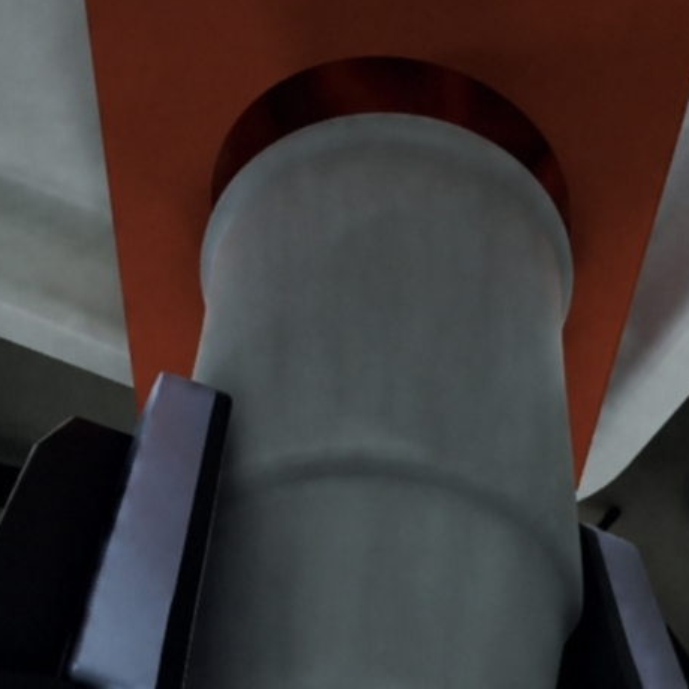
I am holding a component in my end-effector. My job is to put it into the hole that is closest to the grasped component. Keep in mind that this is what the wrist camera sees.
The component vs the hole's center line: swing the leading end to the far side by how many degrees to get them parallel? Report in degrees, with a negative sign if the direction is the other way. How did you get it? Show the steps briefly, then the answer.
If it were straight, the component would be seen about 38° from end-on
It's seen about 34° from end-on
Its rear end leans 38 - 34 = 4° to the near side, so its leading end points to the far side
=> -4

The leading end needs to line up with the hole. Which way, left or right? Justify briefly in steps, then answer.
Leading end at (386, 278), hole at (388, 223)
Gap along the axis ≈ 9.3 mm
Pushed straight in, it lands at (394, 236)
Its miss has a component of 7.9 px right
Scale that way ≈ 7.47 px/mm
Offset = 7.9 / 7.47 = 1.1 mm
=> Left

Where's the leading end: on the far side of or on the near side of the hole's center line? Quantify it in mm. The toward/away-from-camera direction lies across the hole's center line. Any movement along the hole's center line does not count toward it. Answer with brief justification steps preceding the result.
Leading end at (386, 278), hole at (388, 223)
Gap along the axis ≈ 9.3 mm
Pushed straight in, it lands at (394, 236)
Its miss has a component of 11.9 px to the far side
Scale that way ≈ 6.11 px/mm
Offset = 11.9 / 6.11 = 1.9 mm
=> Far side, 1.9 mm

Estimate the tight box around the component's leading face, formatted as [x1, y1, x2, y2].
[203, 109, 569, 415]

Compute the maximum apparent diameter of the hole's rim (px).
362 px

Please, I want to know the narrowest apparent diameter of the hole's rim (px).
298 px

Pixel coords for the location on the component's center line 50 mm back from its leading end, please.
(366, 591)

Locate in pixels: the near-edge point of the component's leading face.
(417, 111)

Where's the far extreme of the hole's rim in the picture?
(364, 354)

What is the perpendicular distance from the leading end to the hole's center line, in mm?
2.2 mm
